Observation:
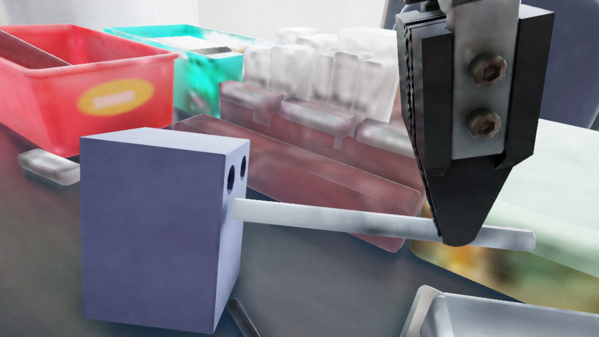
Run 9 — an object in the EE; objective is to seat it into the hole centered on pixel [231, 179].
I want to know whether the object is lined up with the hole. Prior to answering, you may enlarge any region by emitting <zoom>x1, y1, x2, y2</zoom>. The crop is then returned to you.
<zoom>210, 160, 360, 310</zoom>
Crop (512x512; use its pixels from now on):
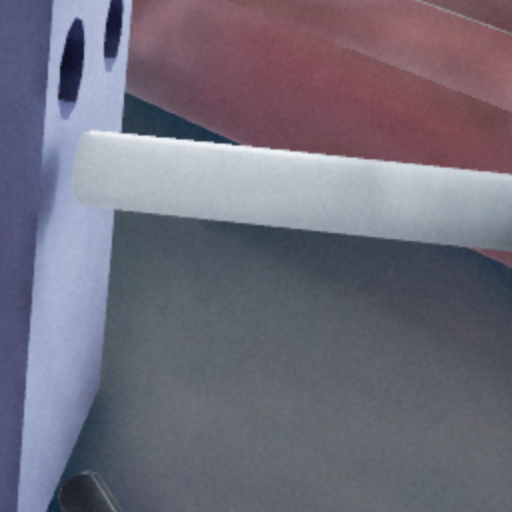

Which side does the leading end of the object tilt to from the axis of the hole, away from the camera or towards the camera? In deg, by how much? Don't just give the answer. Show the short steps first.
If it were straight, the object would be seen about 79° from end-on
It's seen about 78° from end-on
Its tail end leans 79 - 78 = 1° towards the camera, so its leading end points away from the camera
Answer: 1 deg away
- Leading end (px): [79, 166]
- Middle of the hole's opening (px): [72, 68]
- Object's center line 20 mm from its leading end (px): [316, 191]
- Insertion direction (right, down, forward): [-0.99, -0.12, 0.01]
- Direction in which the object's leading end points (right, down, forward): [-0.99, -0.10, 0.02]
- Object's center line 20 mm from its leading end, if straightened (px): [315, 195]
